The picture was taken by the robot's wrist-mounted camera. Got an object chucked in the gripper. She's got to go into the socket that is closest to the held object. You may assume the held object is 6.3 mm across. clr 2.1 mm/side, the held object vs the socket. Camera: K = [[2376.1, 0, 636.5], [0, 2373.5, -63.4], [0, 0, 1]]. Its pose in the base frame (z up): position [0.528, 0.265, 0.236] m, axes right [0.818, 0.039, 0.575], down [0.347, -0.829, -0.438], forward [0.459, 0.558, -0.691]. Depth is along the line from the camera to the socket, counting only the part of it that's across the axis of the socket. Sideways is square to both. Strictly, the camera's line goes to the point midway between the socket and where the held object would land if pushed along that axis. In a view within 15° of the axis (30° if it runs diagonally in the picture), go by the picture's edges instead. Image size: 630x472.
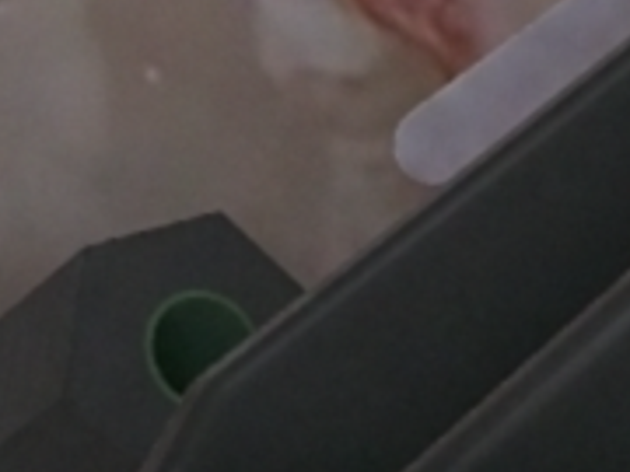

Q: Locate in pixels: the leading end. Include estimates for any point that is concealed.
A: [413, 159]
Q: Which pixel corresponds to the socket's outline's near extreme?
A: [163, 381]
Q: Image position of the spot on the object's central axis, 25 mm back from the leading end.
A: [592, 28]
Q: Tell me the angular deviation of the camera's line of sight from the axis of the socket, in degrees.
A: 32°
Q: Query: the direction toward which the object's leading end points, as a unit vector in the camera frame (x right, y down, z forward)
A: [-0.59, 0.44, 0.68]
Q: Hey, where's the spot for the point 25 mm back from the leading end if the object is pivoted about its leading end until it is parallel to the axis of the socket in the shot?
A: [588, 31]
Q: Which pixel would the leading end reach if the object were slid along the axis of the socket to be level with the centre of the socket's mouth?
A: [183, 327]
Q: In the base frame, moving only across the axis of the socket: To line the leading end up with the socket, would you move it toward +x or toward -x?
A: +x
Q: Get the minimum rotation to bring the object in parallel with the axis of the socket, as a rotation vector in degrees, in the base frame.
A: [1, -1, 0]
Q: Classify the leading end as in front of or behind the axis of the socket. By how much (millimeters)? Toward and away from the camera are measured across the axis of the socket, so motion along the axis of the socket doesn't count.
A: In front, 0.4 mm
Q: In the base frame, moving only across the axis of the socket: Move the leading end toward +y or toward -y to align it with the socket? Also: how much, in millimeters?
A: -y, 1.7 mm
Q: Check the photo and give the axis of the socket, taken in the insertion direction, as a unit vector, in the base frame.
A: [0.00, 0.00, -1.00]
